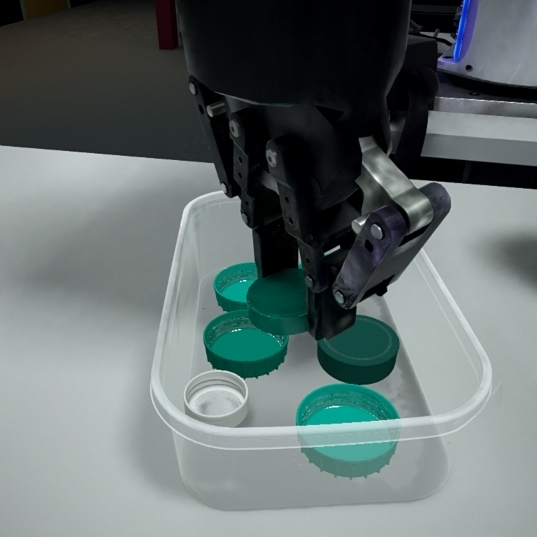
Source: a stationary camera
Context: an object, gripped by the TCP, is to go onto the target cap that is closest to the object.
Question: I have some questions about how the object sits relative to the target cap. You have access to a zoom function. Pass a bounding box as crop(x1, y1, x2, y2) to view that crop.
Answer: crop(140, 180, 410, 450)
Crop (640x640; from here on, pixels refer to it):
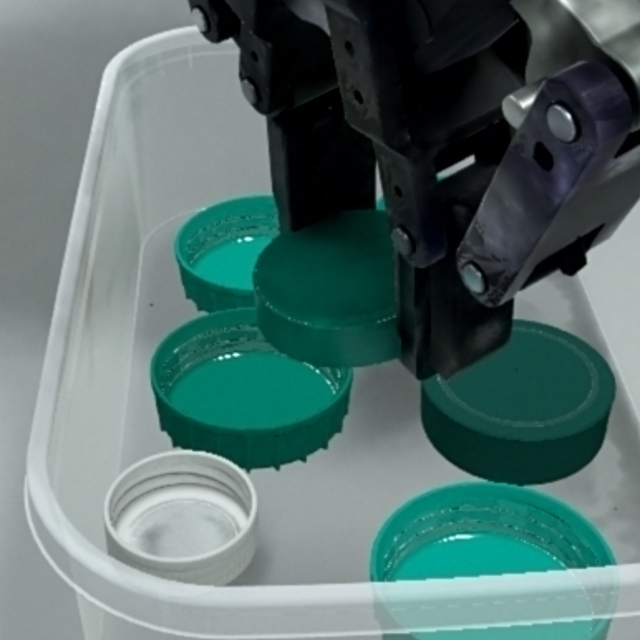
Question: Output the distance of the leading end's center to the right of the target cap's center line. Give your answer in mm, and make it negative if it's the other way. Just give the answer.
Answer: +21.2
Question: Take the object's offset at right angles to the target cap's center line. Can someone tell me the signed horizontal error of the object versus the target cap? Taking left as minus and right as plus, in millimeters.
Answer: +21.2 mm
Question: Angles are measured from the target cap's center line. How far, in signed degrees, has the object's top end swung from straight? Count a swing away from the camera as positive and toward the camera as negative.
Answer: -3°
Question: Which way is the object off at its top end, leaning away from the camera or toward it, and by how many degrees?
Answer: Toward the camera, 3°
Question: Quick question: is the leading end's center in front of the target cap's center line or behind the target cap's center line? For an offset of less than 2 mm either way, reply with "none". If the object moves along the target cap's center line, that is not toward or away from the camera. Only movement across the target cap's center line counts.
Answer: Behind
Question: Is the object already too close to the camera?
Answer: No
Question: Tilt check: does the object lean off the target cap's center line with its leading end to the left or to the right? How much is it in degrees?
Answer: Right, 7 deg
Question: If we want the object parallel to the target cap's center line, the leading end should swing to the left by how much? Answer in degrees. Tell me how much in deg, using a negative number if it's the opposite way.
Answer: +7
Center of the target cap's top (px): (251, 363)
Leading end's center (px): (354, 303)
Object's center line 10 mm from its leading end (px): (350, 265)
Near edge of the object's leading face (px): (358, 369)
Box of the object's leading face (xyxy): [257, 245, 454, 368]
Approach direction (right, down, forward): [0.00, 0.86, 0.52]
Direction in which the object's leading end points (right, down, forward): [0.12, 0.82, 0.56]
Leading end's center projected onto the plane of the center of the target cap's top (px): (354, 320)
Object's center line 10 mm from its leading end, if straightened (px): (356, 263)
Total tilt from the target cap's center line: 8 deg
